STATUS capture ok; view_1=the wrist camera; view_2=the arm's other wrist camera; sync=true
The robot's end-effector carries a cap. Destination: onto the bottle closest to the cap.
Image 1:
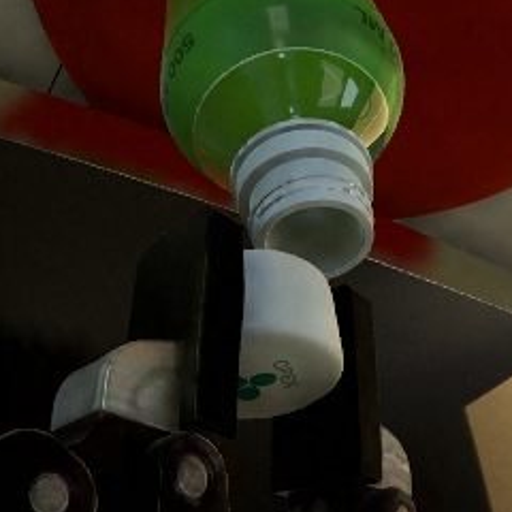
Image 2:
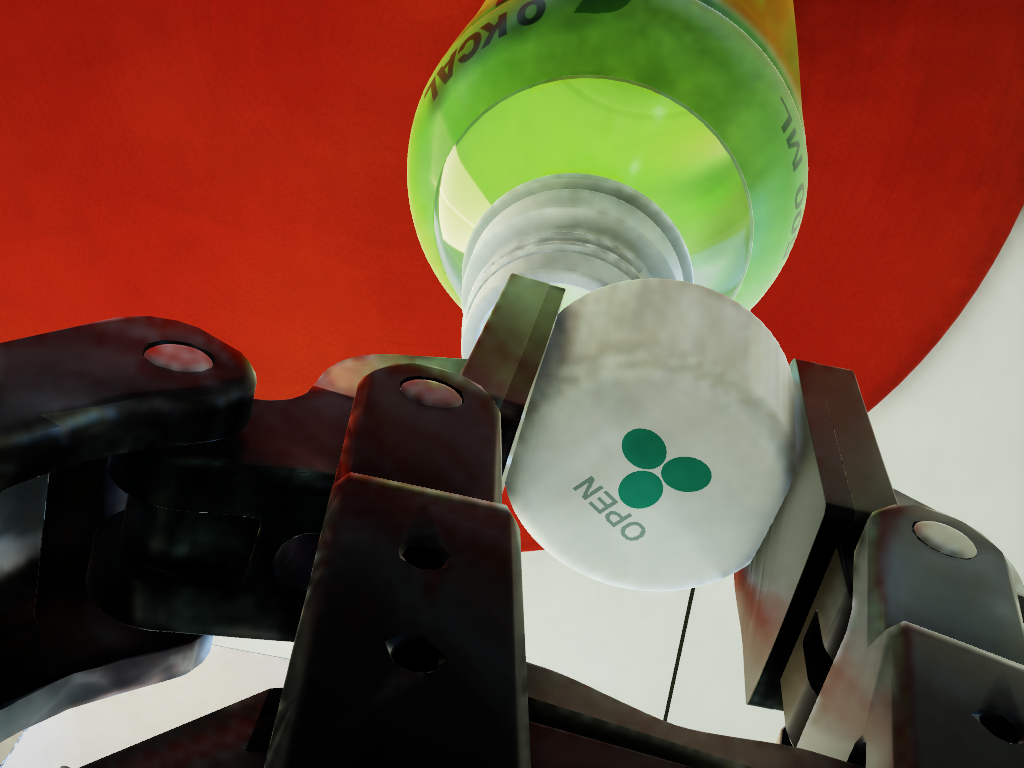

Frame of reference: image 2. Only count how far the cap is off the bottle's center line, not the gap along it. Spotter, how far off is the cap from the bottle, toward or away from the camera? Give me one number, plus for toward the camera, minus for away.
+7.1 mm
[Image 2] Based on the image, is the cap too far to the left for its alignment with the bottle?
No
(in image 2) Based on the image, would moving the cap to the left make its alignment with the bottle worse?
No
